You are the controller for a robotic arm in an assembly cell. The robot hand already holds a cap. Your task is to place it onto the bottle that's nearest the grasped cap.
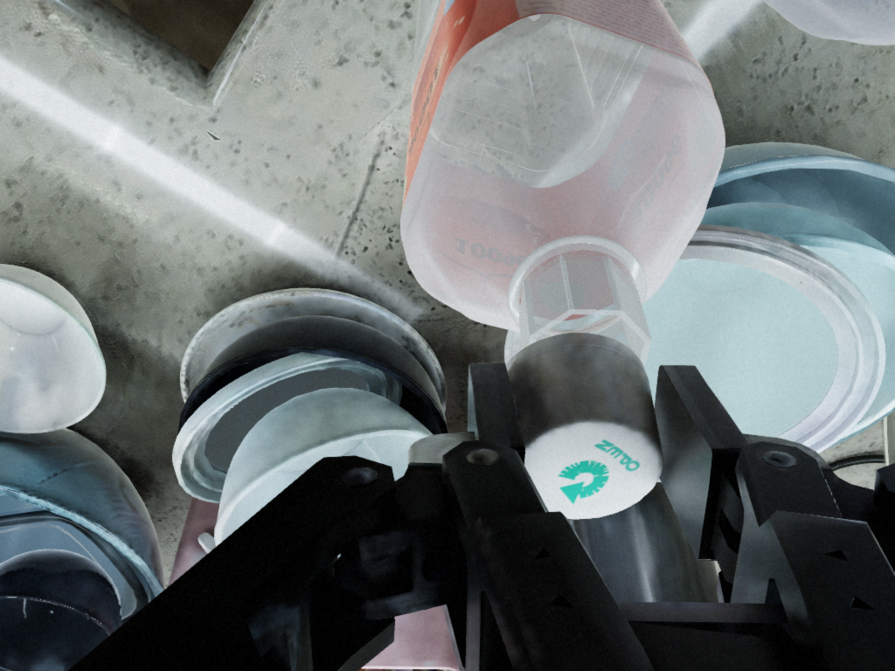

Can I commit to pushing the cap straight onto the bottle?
Not yet. Move the cap 5 mm right and 4 mm toward the camera. Then slide it straight on.
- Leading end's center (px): [570, 390]
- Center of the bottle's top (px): [587, 357]
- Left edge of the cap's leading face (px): [494, 402]
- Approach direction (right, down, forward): [0.00, -0.64, 0.77]

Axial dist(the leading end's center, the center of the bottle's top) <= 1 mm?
No
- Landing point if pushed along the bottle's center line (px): [567, 372]
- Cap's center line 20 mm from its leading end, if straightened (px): [581, 460]
